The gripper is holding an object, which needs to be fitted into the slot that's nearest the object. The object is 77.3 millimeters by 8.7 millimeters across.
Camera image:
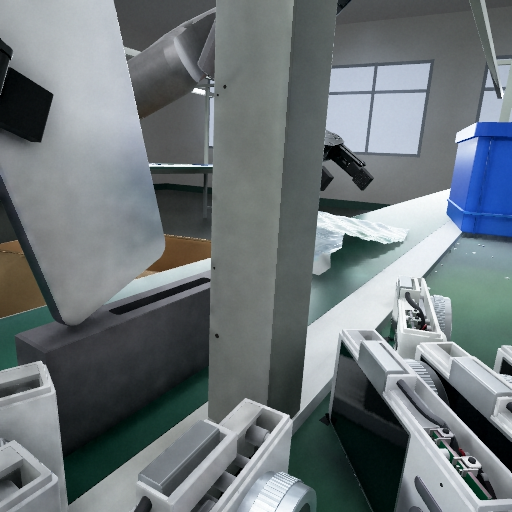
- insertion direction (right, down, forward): [-0.06, 0.96, 0.26]
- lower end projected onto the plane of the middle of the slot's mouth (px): [120, 307]
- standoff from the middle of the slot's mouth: 12.1 mm
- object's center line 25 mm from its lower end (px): [107, 245]
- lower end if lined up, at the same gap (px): [167, 274]
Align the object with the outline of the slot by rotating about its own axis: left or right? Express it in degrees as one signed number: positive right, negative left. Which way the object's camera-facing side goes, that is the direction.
-9
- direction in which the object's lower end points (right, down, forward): [0.06, 0.85, 0.52]
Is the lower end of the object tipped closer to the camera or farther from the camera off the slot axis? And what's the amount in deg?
14 degrees farther
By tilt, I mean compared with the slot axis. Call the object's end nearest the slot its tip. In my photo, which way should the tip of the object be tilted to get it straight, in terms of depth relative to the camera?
Toward the camera
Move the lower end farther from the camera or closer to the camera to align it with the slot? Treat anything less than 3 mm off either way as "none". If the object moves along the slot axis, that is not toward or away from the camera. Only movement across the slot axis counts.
farther
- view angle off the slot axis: 69 degrees
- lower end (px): [120, 286]
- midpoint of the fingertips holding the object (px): [27, 117]
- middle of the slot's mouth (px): [167, 293]
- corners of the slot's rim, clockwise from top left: [106, 310], [203, 276], [214, 280], [118, 315]
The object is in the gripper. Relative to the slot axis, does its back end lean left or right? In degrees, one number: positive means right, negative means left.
-11
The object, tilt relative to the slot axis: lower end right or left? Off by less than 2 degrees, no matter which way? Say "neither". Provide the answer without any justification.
right
